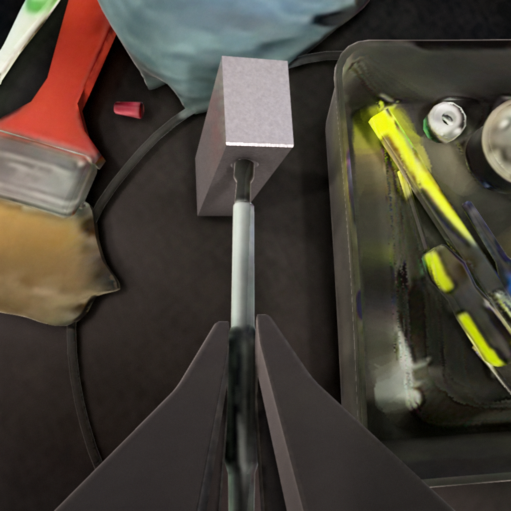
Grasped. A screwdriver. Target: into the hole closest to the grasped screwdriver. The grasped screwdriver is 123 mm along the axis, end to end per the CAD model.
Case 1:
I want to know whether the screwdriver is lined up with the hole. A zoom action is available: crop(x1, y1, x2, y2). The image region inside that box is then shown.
crop(170, 110, 310, 250)
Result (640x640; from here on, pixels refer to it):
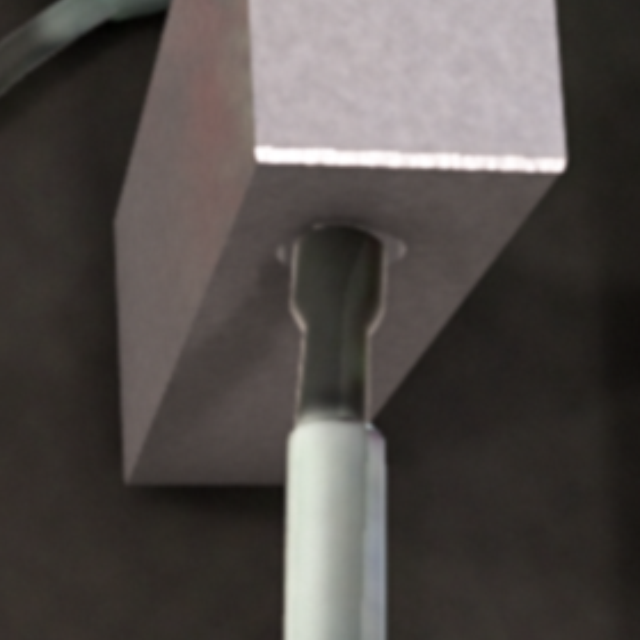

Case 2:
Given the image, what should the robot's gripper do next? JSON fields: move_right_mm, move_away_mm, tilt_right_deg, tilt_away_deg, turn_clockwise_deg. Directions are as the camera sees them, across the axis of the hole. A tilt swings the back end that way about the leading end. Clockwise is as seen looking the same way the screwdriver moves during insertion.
{"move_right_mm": 0.0, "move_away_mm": 4.4, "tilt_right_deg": 3, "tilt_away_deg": 12, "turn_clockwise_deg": 0}

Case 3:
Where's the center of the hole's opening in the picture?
(341, 252)

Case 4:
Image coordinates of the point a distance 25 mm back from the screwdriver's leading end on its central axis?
(336, 597)

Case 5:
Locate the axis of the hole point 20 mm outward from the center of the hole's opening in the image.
(357, 543)

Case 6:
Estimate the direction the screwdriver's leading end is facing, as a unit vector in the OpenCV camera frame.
[0.00, -0.93, 0.36]

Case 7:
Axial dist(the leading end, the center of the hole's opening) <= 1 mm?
yes

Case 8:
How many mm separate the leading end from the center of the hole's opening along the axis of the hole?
1 mm

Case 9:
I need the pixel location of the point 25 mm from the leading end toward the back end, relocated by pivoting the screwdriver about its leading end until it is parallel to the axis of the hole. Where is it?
(361, 620)

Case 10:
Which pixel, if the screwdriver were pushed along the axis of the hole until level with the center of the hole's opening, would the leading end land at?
(339, 229)
